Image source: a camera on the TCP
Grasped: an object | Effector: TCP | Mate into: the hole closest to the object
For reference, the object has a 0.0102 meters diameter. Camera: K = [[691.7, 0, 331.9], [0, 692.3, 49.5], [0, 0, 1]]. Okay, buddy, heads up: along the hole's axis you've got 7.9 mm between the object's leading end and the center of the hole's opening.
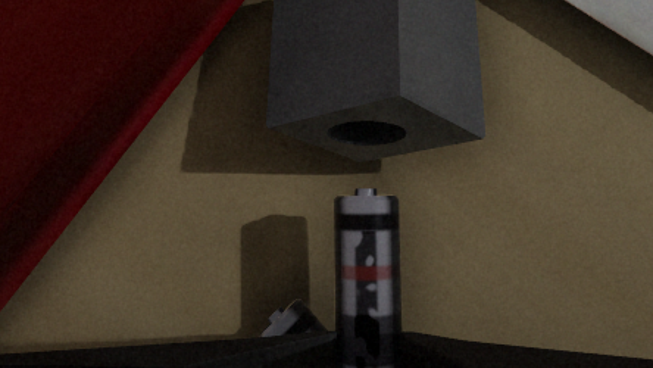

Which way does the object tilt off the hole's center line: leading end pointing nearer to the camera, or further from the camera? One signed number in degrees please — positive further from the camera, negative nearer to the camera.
-15

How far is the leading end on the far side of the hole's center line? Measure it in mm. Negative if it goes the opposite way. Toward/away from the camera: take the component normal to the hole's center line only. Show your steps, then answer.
Leading end at (365, 188), hole at (366, 133)
Gap along the axis ≈ 7.9 mm
Pushed straight in, it lands at (365, 140)
Its miss has a component of 6.4 px further from the camera
Scale that way ≈ 1.89 px/mm
Offset = 6.4 / 1.89 = 3.4 mm
Answer: 3.4

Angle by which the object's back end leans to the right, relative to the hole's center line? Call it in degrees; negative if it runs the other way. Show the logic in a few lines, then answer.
Leading end at (365, 188)
20 mm back along its center line: (368, 322)
If it were straight, that would be at (366, 325)
The difference has a component of 2.4 px to the right
At about 6.75 px/mm, that's 2.4 / 6.75 = 0.4 mm
Its back end leans asin(0.4 / 20) = 1° that way, so its leading end points to the left
Answer: 1
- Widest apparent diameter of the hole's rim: 79 px
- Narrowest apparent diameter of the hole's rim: 24 px
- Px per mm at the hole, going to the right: 6.4
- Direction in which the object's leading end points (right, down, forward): [-0.01, -0.99, 0.16]
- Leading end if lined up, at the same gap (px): (366, 183)
